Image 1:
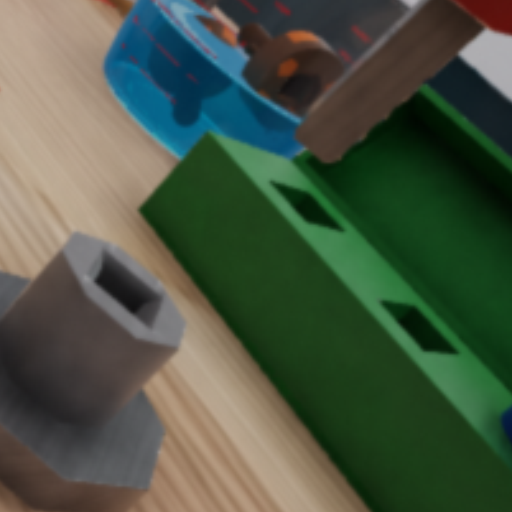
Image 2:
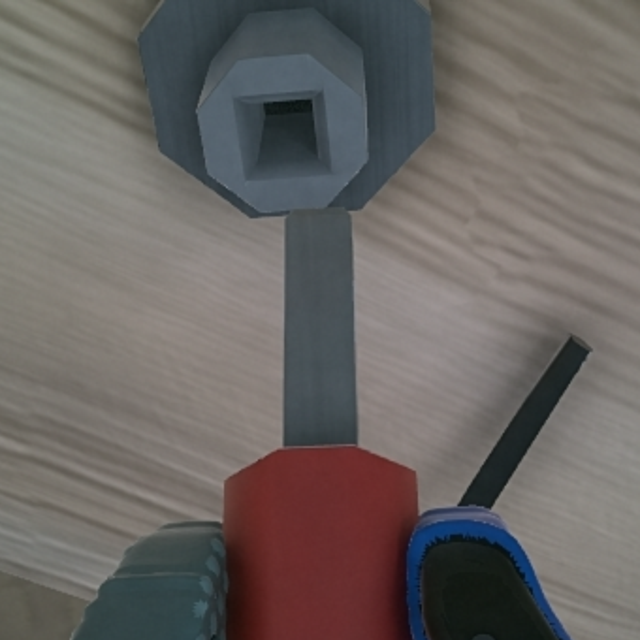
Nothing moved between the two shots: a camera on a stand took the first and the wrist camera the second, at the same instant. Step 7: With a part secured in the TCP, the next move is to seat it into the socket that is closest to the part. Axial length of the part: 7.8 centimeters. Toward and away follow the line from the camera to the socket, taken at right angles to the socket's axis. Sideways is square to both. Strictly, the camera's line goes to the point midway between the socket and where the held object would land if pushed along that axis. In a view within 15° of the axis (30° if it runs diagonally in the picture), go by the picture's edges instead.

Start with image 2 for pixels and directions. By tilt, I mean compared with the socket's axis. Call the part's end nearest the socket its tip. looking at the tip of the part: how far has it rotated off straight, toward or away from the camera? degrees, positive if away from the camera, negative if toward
-23°

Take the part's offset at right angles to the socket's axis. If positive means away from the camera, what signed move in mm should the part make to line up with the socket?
+5.7 mm

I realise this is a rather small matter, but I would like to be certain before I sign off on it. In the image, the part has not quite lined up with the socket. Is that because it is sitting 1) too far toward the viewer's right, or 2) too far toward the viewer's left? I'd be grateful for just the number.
1

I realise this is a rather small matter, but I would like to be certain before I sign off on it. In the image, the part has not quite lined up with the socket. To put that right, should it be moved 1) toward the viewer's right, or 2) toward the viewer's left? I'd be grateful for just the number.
2

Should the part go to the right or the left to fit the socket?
It should go to the left.

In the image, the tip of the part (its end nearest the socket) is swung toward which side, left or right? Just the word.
left
